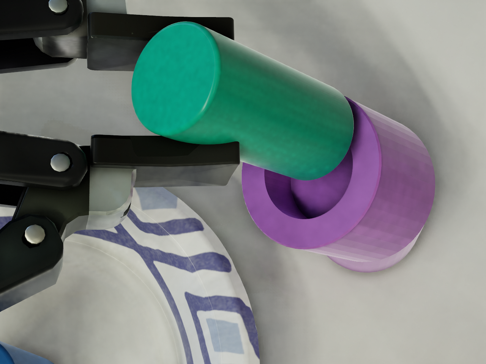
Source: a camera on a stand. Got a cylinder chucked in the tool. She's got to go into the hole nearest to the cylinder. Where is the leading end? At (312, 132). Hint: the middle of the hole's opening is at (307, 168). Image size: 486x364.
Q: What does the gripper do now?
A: Tilt the cylinder's back end 4 deg nearer to the camera, pivoting on its leading end. Move the cylinder 1.02 cm toward the bottom of the picture. Then slide it straight in.
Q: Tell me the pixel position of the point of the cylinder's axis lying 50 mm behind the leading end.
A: (200, 88)
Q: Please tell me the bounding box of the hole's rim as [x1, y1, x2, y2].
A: [264, 118, 352, 218]
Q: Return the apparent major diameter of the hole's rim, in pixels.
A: 102 px
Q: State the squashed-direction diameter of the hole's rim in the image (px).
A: 86 px
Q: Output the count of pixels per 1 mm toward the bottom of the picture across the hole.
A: 3.4
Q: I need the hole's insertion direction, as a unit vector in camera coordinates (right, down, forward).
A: [0.56, 0.16, 0.81]
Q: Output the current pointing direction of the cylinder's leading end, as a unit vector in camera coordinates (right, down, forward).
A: [0.61, 0.18, 0.77]
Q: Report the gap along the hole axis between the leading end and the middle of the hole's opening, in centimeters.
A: 0.36 cm
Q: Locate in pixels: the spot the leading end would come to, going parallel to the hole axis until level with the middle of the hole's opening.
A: (319, 135)
